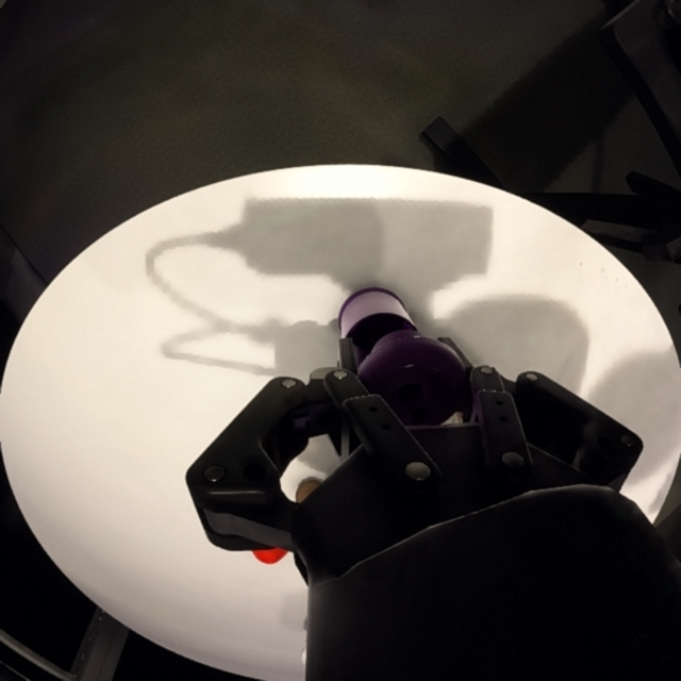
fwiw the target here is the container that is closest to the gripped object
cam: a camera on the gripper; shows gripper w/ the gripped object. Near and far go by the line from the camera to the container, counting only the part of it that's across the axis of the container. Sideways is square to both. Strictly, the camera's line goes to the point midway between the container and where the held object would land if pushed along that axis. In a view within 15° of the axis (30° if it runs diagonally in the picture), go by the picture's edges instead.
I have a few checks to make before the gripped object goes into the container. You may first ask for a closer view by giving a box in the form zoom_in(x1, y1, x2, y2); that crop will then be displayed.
zoom_in(290, 220, 490, 420)
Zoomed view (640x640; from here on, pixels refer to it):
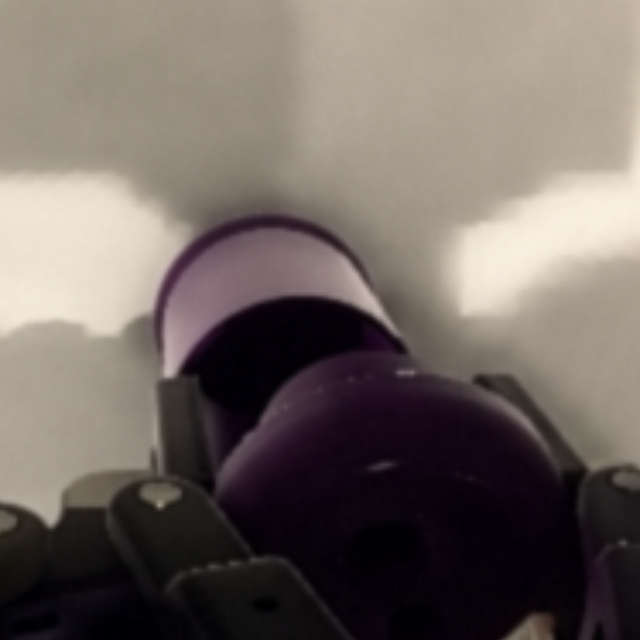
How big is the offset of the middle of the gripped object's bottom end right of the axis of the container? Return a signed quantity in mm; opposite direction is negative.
8
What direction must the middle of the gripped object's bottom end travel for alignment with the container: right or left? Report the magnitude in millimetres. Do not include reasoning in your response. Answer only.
Left, 8 mm
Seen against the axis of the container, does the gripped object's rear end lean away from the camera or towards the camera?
Away
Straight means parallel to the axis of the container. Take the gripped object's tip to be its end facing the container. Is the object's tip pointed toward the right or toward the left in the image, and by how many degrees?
Toward the right, 4°
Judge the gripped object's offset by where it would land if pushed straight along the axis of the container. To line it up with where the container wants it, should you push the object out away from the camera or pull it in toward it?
Push out
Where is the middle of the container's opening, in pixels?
(297, 420)
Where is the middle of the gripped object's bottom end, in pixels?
(360, 438)
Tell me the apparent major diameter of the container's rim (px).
242 px
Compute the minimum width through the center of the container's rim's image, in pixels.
218 px
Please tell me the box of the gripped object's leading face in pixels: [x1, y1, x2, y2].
[257, 350, 461, 517]
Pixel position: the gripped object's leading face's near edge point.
(330, 357)
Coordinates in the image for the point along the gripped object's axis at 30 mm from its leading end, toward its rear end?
(399, 587)
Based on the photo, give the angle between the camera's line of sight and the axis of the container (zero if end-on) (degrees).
24°
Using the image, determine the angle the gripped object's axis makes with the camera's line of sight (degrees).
38°
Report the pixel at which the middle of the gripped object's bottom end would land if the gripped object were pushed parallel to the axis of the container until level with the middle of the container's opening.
(332, 372)
